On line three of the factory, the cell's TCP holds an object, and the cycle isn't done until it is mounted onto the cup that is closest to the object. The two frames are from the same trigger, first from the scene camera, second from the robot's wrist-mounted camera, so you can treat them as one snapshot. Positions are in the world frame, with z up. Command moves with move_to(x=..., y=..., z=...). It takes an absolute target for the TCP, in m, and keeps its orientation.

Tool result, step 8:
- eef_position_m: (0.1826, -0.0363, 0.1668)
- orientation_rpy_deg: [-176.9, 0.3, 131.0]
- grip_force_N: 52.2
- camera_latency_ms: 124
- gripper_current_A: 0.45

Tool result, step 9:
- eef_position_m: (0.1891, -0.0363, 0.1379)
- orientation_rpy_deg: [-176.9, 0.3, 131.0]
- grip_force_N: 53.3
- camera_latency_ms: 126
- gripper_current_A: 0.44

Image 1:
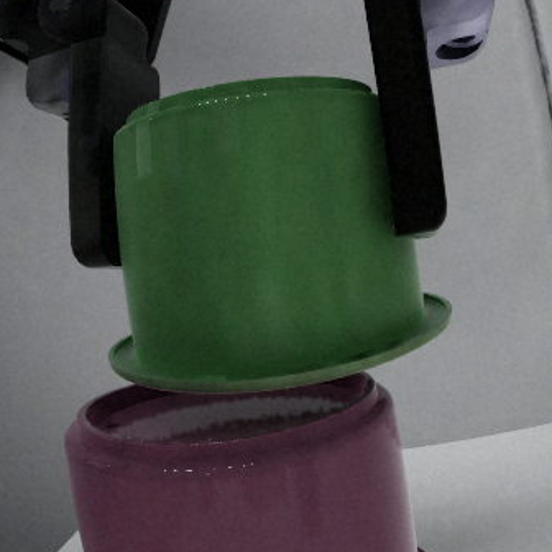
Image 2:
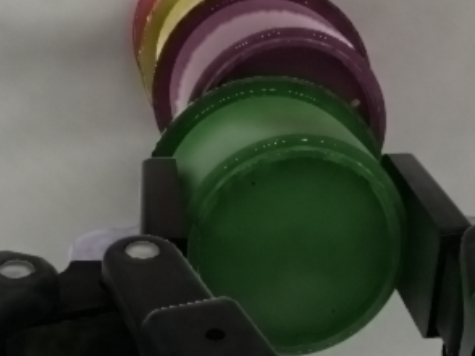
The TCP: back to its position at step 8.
move_to(x=0.1826, y=-0.0363, z=0.1668)
